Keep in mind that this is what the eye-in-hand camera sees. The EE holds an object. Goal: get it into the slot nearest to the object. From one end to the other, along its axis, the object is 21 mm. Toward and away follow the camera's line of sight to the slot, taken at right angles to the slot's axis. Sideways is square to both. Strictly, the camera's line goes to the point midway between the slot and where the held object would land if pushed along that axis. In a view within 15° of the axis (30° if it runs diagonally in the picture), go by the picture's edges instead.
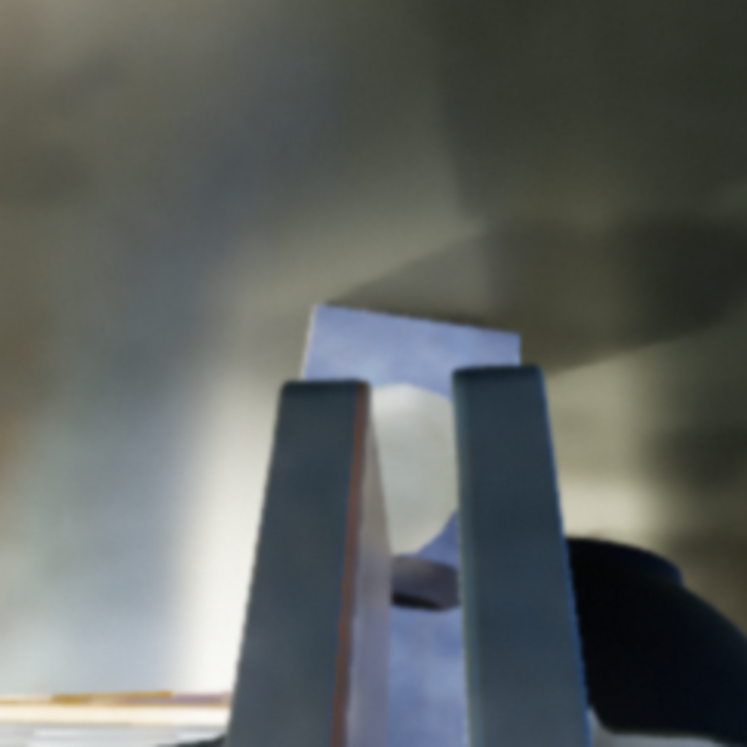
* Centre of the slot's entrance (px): (396,580)
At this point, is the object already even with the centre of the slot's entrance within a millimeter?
No
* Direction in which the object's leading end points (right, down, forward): [-0.04, 0.78, 0.62]
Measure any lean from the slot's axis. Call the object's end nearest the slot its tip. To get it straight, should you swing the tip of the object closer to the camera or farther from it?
farther
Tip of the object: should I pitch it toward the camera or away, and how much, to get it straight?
Away, 16°
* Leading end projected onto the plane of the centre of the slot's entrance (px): (380,577)
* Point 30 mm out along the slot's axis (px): (447,454)
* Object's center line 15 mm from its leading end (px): (400,438)
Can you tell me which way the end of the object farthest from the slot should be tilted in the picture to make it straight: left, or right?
Right
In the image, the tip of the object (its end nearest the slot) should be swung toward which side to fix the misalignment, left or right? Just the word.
left
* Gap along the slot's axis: 8 mm
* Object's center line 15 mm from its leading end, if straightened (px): (411,489)
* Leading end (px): (389,552)
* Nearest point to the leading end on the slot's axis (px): (406,555)
